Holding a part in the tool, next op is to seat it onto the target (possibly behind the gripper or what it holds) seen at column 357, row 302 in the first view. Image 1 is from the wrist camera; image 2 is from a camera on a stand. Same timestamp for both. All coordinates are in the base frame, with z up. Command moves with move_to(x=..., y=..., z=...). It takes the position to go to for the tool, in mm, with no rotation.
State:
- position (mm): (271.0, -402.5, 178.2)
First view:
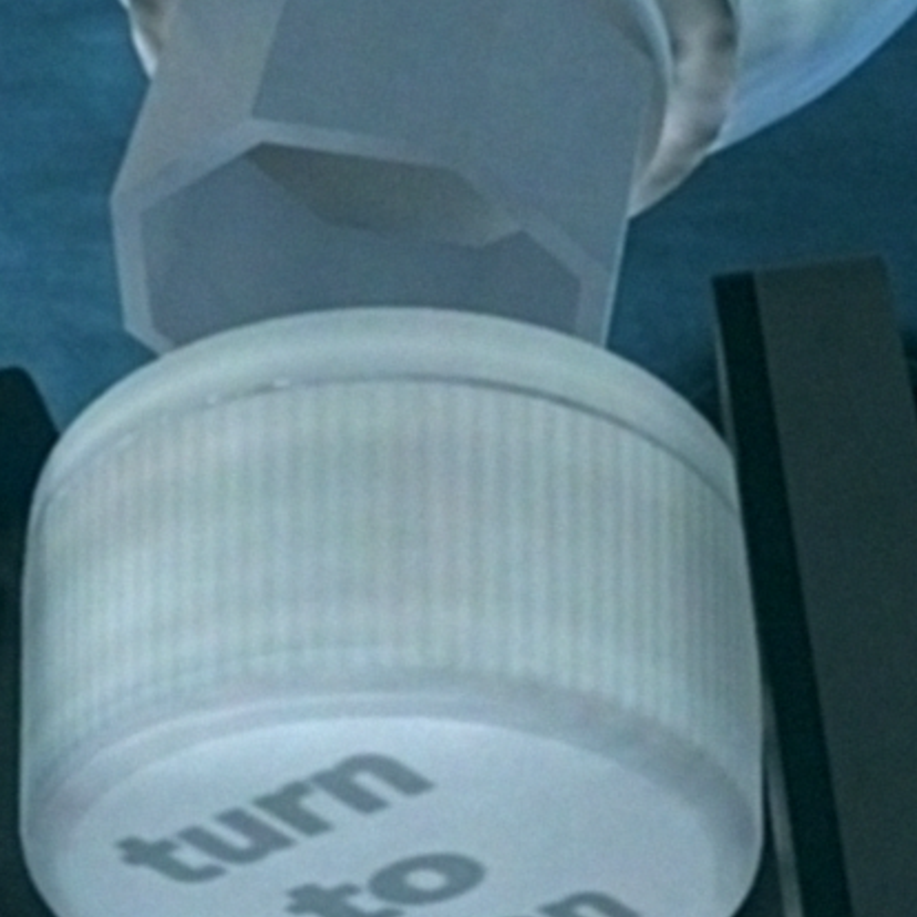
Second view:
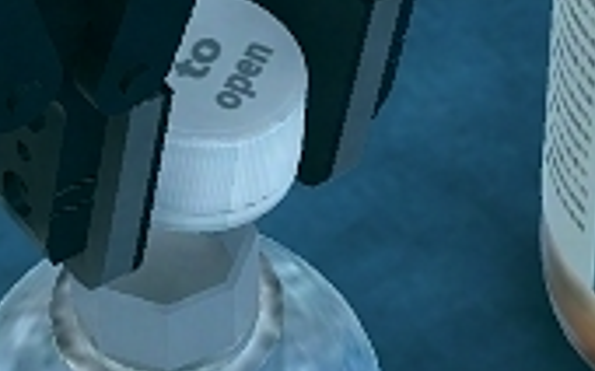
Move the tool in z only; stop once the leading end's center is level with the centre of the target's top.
move_to(x=271.0, y=-402.5, z=163.5)
